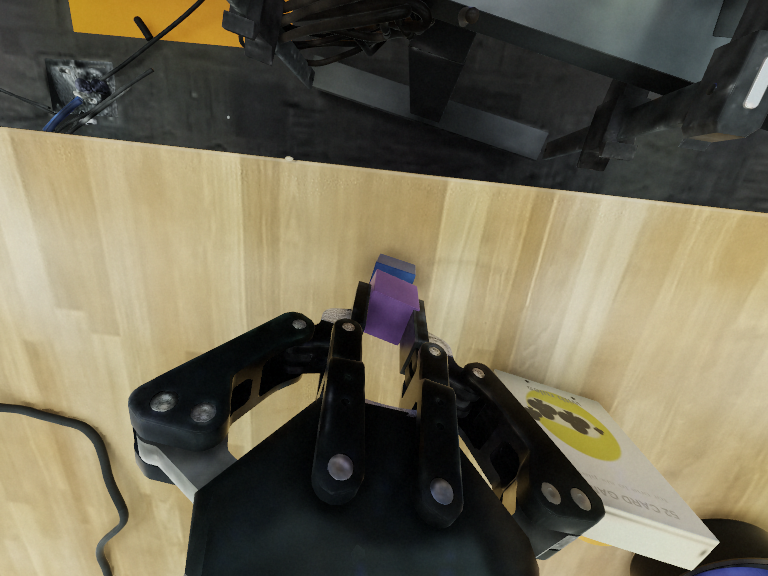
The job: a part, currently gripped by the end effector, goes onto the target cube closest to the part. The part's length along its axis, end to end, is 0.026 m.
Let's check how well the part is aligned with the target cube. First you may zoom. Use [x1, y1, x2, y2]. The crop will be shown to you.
[340, 240, 440, 340]
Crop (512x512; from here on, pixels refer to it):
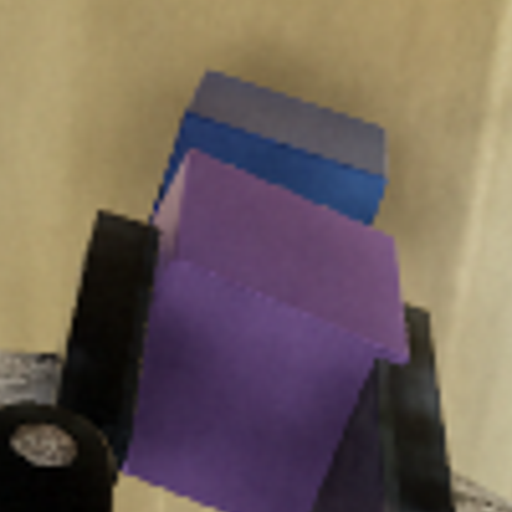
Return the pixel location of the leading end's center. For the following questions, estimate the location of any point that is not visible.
(245, 281)
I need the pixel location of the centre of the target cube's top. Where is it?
(253, 242)
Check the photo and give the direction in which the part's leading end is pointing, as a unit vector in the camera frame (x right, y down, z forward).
[0.04, -0.48, 0.88]
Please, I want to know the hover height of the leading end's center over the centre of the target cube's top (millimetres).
11.6 mm
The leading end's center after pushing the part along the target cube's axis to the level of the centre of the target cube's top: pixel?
(252, 249)
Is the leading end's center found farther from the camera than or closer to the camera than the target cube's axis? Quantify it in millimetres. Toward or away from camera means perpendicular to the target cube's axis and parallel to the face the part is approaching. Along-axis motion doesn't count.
farther, 0.9 mm
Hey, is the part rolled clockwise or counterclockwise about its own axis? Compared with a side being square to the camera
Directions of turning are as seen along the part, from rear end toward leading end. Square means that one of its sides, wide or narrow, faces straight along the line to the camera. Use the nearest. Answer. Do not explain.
clockwise
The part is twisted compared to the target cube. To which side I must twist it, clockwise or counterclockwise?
Counterclockwise
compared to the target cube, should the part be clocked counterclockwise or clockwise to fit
counterclockwise
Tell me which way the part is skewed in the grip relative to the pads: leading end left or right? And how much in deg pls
0°
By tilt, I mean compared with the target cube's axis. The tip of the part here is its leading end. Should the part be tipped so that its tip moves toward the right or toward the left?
Its tip should move toward the right.
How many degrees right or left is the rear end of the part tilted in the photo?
5° right.
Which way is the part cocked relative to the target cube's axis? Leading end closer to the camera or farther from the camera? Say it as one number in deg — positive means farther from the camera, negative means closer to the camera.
-9
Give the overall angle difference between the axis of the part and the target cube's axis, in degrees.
11°
